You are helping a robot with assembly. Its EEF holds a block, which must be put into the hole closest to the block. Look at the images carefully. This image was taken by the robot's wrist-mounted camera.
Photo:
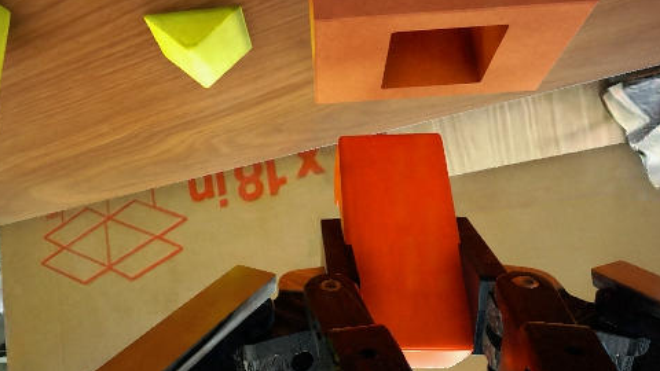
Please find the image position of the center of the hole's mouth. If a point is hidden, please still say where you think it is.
(439, 59)

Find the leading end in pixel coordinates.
(383, 156)

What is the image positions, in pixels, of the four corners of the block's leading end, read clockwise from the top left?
(337, 133), (441, 130), (422, 176), (332, 178)

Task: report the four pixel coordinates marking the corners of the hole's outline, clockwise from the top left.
(391, 32), (510, 24), (480, 82), (380, 89)

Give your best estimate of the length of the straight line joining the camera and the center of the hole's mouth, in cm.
18.3 cm

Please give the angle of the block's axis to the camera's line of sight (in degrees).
62°

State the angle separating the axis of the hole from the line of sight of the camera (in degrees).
59°

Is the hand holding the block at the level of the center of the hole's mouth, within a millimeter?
no

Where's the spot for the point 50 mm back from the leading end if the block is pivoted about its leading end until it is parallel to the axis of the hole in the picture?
(401, 324)

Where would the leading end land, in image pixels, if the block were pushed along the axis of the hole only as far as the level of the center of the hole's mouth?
(375, 81)

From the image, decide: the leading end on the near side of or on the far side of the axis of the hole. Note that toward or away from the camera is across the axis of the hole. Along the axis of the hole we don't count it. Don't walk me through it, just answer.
far side

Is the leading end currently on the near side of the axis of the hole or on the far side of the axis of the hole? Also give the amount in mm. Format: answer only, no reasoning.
far side, 7 mm

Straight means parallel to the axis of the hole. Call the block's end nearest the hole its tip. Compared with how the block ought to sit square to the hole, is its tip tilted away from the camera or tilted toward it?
Away from the camera

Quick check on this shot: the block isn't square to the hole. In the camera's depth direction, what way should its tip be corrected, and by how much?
Toward the camera, 6°

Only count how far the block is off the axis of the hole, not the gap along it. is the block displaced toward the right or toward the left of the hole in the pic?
toward the left

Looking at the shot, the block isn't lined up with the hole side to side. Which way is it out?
Left

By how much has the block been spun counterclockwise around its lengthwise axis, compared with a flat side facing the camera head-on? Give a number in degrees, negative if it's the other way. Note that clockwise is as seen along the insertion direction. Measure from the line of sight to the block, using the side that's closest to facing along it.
-10
